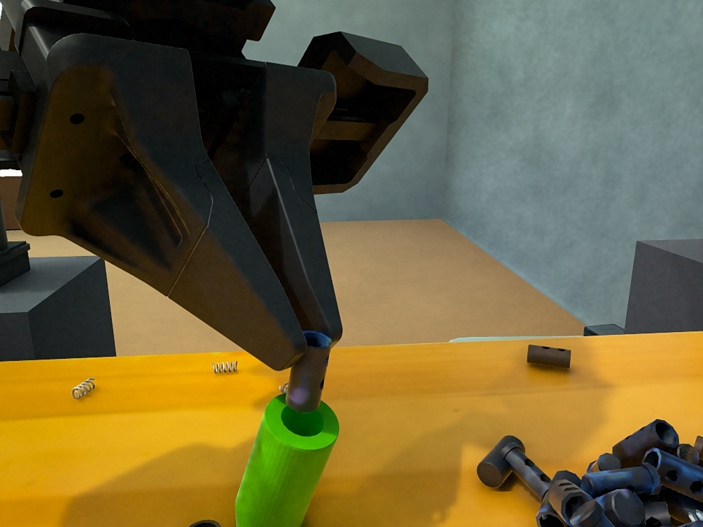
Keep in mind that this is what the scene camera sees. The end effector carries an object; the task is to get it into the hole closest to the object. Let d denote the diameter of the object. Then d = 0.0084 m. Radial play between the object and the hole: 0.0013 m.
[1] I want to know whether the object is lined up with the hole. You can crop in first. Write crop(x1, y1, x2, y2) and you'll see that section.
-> crop(230, 300, 400, 470)
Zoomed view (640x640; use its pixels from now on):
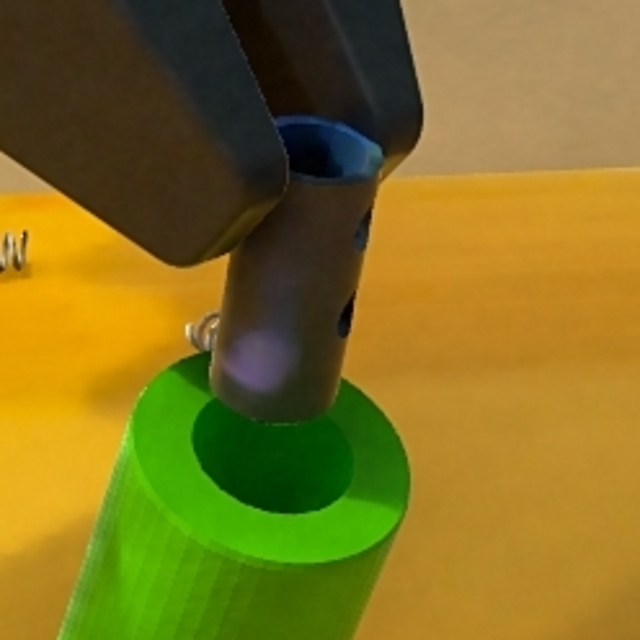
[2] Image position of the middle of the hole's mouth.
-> [273, 449]
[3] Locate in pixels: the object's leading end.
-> [272, 387]
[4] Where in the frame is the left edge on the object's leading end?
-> [210, 372]
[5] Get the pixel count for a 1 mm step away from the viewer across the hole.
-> 10.8
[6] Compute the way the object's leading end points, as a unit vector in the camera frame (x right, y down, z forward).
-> [-0.18, 0.92, 0.36]
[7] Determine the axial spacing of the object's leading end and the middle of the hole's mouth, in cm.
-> 0.38
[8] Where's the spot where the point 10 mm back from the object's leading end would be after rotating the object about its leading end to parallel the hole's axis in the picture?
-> [314, 271]
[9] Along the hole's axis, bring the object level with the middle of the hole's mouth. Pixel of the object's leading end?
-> [257, 429]
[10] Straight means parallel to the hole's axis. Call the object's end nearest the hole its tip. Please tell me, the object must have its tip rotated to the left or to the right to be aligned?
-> To the left.
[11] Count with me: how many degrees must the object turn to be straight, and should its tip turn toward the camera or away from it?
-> 5 degrees, away from the camera.
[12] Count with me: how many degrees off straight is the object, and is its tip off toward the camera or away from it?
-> 5 degrees, toward the camera.
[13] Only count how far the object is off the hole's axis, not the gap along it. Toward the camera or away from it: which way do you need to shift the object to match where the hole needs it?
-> Toward
